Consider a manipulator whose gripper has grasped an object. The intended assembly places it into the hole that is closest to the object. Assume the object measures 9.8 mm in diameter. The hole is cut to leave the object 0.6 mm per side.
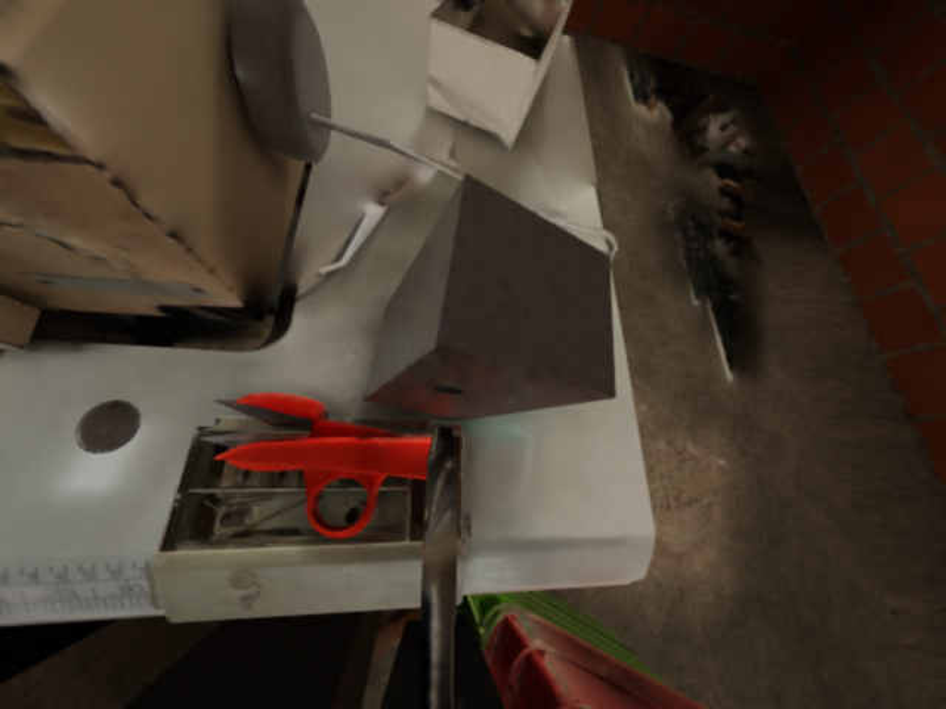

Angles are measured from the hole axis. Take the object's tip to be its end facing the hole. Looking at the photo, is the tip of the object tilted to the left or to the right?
To the left.

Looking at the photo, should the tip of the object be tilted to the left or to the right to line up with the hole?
To the right.

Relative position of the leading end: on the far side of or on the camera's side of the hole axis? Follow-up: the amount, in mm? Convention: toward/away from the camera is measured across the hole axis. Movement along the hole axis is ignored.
Can't tell exactly from this view: probably between 9 mm to the camera's side and 1 mm to the far side. I'd look again from closer, or from another side.
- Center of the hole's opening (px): [448, 390]
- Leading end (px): [443, 427]
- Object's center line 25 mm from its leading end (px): [441, 511]
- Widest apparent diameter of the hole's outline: 31 px
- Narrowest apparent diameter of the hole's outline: 7 px
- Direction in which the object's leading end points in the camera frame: [-0.01, -0.94, 0.34]

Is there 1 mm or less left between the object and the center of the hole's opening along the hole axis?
No
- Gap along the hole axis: 13 mm
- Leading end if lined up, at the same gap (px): [442, 428]
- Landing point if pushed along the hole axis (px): [449, 389]
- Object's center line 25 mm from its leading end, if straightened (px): [431, 510]
